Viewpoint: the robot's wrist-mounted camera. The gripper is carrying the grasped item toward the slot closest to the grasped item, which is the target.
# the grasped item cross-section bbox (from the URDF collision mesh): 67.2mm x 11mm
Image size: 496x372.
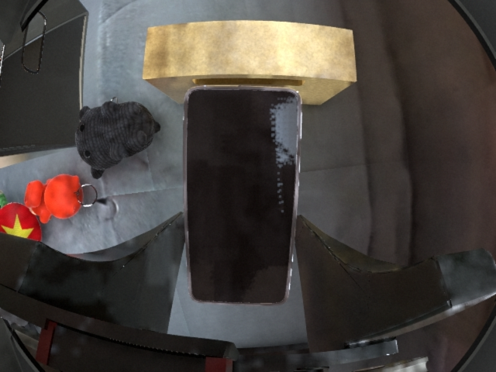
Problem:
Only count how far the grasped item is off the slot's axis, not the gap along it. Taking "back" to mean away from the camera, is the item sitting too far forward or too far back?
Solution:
too far forward

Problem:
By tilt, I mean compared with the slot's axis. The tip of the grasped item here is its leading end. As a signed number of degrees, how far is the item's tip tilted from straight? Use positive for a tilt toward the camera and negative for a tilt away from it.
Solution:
+3°

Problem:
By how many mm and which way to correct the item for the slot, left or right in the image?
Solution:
3.3 mm right

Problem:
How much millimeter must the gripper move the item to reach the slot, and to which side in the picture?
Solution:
3.3 mm to the right
